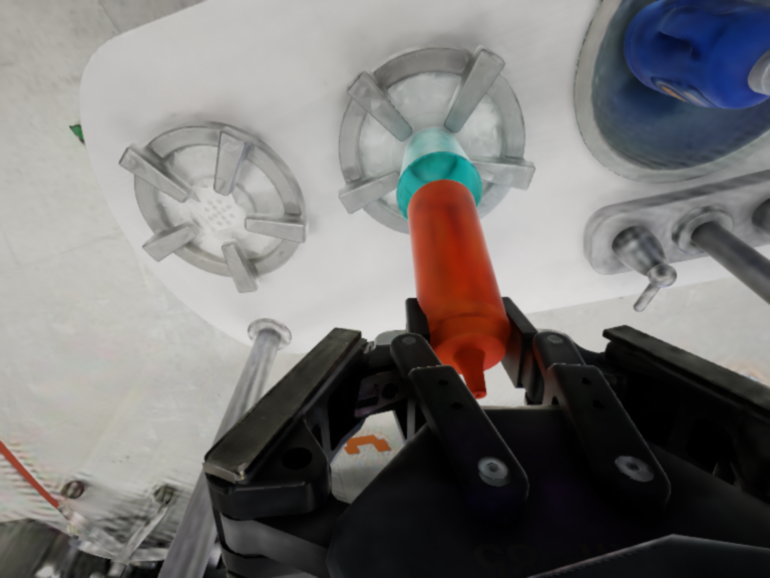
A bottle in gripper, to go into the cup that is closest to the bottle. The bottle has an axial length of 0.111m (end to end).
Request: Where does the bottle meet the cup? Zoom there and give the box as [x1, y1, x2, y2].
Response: [270, 80, 600, 410]
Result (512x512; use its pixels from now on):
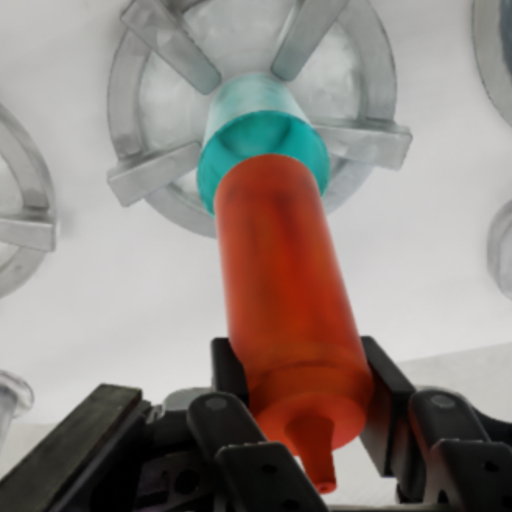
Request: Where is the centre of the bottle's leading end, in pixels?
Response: (265, 198)
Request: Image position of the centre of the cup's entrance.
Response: (262, 177)
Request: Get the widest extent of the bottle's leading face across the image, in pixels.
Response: 105 px
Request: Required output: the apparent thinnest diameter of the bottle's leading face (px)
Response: 86 px
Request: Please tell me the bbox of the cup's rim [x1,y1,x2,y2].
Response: [200, 115, 326, 233]
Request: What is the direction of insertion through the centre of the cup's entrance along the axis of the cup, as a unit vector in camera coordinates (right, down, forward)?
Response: [0.04, -0.61, 0.79]
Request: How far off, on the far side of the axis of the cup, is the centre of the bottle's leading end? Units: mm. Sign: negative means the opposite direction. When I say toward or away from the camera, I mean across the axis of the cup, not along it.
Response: 0.5
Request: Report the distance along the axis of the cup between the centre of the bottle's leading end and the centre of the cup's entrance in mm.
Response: 15.7 mm
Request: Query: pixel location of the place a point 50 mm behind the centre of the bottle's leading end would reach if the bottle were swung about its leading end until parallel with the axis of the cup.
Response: (278, 277)
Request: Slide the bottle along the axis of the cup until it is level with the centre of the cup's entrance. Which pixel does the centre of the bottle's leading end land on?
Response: (262, 179)
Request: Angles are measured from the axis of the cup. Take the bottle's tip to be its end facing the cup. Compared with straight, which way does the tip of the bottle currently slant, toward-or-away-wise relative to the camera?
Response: Toward the camera
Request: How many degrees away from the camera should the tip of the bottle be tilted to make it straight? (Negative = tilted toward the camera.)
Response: 8°
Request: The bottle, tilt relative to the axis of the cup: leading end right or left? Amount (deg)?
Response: left, 1 degree
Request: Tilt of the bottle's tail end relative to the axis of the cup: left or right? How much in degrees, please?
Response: right, 1 degree
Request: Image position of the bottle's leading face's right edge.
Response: (317, 187)
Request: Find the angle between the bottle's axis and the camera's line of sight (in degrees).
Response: 35 degrees
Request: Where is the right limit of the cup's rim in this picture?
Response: (327, 164)
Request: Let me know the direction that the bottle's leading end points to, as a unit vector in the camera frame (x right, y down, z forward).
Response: [-0.01, -0.71, 0.70]
